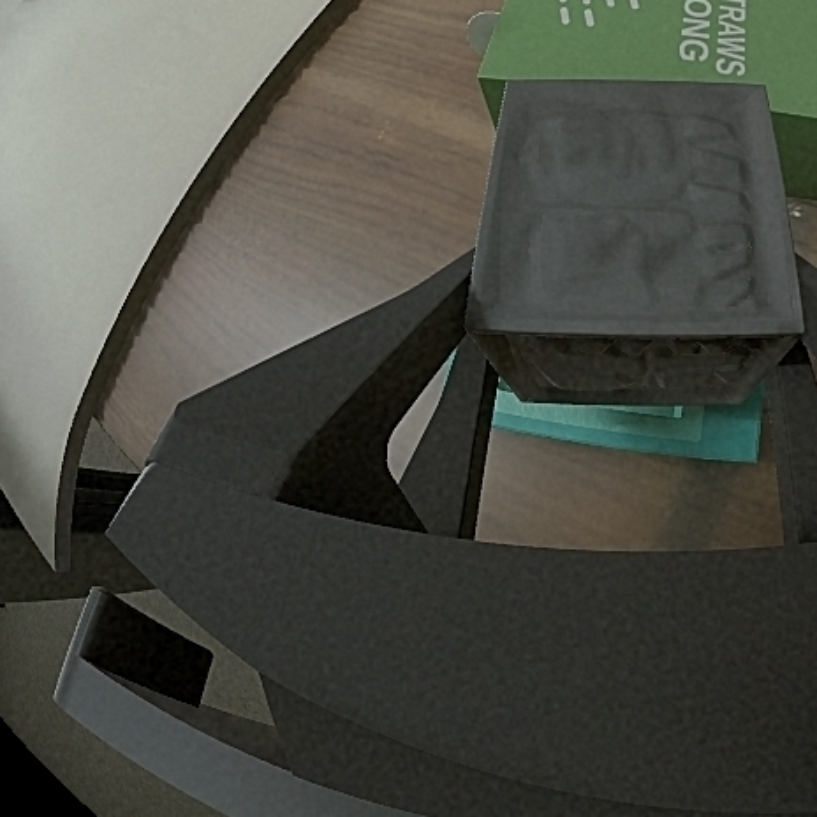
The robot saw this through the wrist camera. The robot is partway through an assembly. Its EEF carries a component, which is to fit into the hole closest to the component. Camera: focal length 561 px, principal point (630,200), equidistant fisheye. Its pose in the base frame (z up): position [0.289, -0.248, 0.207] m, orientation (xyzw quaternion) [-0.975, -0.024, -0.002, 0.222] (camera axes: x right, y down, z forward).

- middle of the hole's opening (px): (601,317)
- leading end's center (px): (631,304)
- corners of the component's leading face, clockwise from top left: (537,214), (726,216), (740,405), (519,402)
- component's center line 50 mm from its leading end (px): (635,198)
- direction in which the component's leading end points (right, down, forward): [-0.01, 0.54, 0.84]
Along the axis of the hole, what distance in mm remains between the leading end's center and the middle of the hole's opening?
Unclear from nearly end-on: about 13 to 31 mm. A look from the side would settle it.
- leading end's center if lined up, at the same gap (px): (598,294)
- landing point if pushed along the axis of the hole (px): (630,326)
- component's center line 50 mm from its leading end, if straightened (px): (636,229)
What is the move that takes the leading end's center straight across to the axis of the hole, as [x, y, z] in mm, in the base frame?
[-8.6, 2.3, 0.0]
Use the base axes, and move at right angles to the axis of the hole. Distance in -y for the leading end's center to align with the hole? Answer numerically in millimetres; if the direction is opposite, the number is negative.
-2.3
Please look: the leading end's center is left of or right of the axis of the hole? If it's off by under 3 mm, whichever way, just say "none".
right
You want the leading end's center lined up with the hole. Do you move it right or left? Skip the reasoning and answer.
left
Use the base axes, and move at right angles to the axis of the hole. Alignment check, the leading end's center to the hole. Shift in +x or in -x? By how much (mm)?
-x, 8.6 mm
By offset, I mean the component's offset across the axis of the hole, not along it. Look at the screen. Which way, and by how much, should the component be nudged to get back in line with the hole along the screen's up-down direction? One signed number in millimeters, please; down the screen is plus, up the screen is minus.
-2.7 mm
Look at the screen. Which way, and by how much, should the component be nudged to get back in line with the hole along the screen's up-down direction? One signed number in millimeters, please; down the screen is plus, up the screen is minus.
-2.7 mm
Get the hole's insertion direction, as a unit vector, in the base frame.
[0.00, 0.00, -1.00]
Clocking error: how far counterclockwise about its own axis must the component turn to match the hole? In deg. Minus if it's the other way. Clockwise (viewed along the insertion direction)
-7
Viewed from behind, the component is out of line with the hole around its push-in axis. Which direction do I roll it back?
Clockwise
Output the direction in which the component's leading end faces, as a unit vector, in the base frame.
[0.01, -0.12, -0.99]
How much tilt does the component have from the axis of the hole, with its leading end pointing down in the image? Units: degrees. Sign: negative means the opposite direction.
7
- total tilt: 7°
